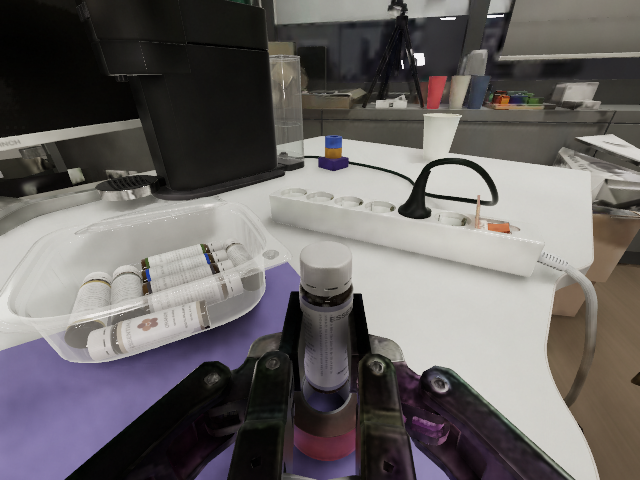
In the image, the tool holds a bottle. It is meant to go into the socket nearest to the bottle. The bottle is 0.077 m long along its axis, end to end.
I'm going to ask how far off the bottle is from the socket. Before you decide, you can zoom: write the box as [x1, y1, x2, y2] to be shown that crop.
[210, 210, 470, 470]
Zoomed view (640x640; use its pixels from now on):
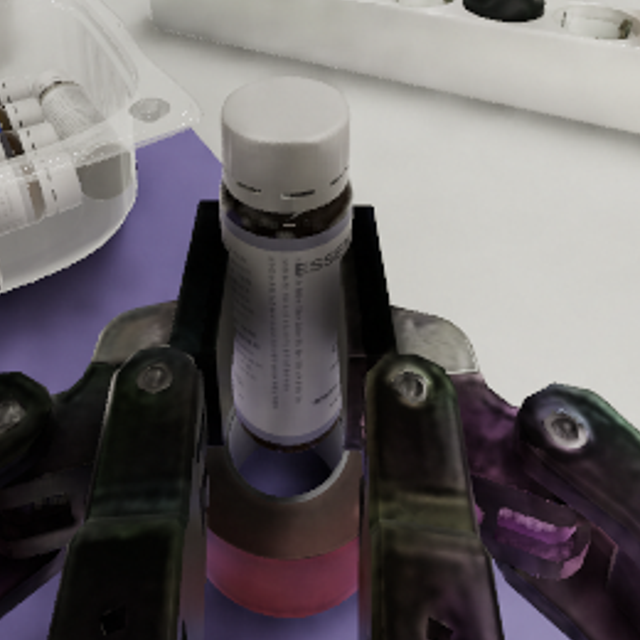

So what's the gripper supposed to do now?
Move the bottle 1.7 mm away from the viewer. Then slide it straight in.
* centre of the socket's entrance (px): (286, 436)
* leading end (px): (288, 403)
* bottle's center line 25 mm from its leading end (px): (287, 325)
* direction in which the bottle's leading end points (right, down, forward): [0.02, 0.87, 0.49]
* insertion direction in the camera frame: [0.01, 0.87, 0.49]
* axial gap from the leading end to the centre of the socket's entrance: 14.5 mm
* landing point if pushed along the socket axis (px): (287, 443)
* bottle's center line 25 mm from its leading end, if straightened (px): (289, 325)
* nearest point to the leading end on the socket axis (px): (287, 396)
